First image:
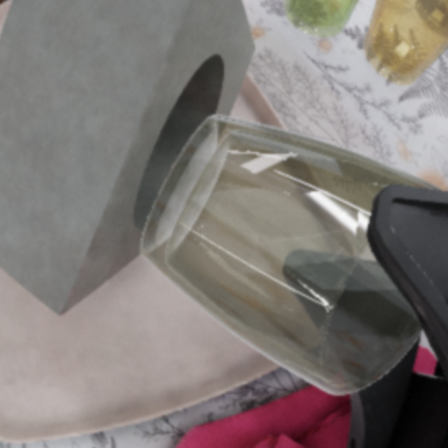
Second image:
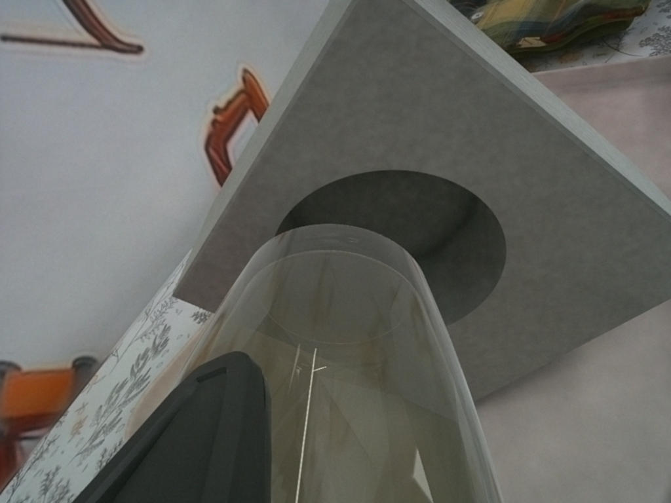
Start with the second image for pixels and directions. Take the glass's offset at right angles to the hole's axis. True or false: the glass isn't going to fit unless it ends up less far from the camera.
True
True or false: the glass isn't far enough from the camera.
False
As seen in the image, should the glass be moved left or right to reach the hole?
Right
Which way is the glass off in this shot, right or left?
It's off to the left.
